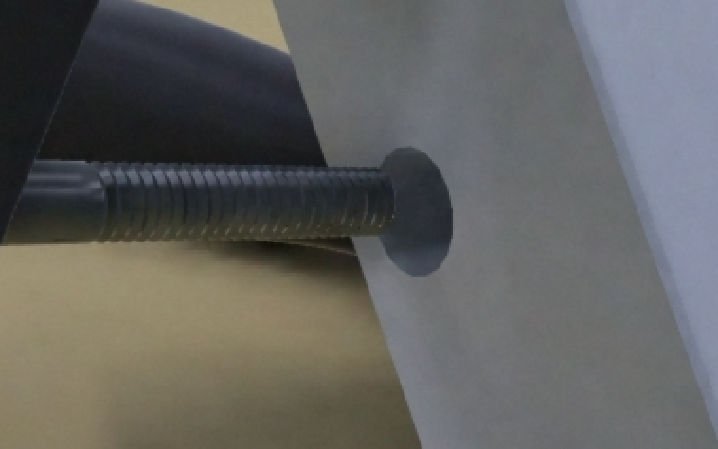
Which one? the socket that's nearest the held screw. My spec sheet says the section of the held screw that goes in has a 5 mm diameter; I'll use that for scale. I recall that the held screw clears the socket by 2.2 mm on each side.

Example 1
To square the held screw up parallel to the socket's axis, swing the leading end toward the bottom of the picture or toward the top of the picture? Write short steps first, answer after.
Leading end at (378, 201)
20 mm back along its center line: (129, 202)
If it were straight, that would be at (126, 238)
The difference has a component of 34.7 px toward the top of the picture
At about 16.24 px/mm, that's 34.7 / 16.24 = 2.1 mm
Its tail end leans asin(2.1 / 20) = 6° that way, so its leading end points toward the bottom of the picture
Final answer: Up
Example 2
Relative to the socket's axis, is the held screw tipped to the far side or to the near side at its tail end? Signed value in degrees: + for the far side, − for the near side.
-3
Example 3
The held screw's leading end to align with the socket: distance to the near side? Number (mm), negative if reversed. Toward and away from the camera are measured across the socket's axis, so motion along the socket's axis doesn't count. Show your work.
Leading end at (378, 201), socket at (411, 212)
Gap along the axis ≈ 1.3 mm
Pushed straight in, it lands at (392, 199)
Its miss has a component of 16.9 px to the far side
Scale that way ≈ 8.32 px/mm
Offset = 16.9 / 8.32 = 2.0 mm
Final answer: 2.0
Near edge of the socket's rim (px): (452, 206)
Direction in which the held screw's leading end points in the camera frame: [0.75, -0.12, 0.65]
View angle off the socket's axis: 52°
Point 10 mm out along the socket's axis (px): (295, 230)
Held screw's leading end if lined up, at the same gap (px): (397, 214)
